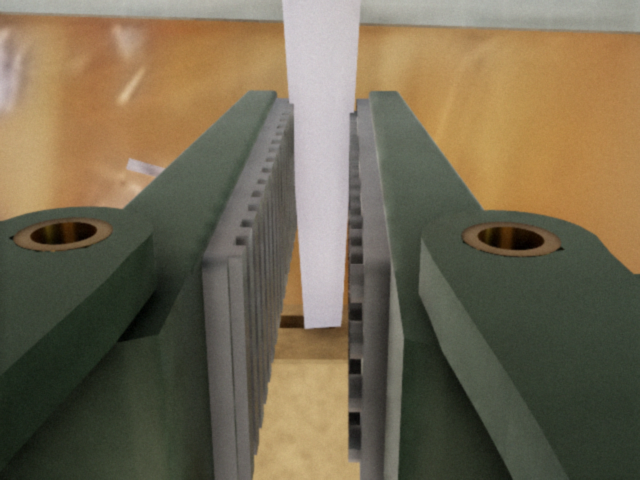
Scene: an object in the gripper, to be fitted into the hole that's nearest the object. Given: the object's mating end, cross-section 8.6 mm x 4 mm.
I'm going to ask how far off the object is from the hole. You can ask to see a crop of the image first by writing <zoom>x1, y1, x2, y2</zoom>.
<zoom>170, 160, 420, 410</zoom>
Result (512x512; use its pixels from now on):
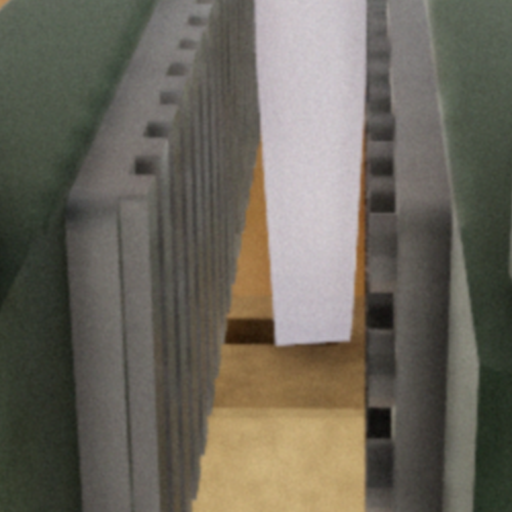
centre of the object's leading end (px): (313, 336)
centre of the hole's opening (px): (279, 331)
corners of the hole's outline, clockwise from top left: (221, 318), (340, 318), (339, 345), (215, 345)
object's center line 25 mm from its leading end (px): (310, 52)
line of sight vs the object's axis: 63°
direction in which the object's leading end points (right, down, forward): [0.01, 0.94, 0.35]
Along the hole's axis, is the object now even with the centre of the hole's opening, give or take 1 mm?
yes
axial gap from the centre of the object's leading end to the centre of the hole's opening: 0.5 mm
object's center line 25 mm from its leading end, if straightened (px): (310, 47)
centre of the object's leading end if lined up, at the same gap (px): (279, 326)
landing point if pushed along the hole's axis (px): (313, 341)
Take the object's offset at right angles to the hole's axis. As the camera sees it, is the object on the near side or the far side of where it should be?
the near side
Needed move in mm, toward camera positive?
-2.2 mm
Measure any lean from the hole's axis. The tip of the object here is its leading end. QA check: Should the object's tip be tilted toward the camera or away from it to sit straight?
The tip should be tilted 4° toward the camera.
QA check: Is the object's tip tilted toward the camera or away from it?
The tip is tilted 4° away from the camera.
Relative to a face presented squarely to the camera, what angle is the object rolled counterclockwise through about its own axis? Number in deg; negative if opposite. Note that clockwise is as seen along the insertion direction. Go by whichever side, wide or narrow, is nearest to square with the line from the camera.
-3
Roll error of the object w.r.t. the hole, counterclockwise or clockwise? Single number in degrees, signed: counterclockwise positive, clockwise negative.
-1
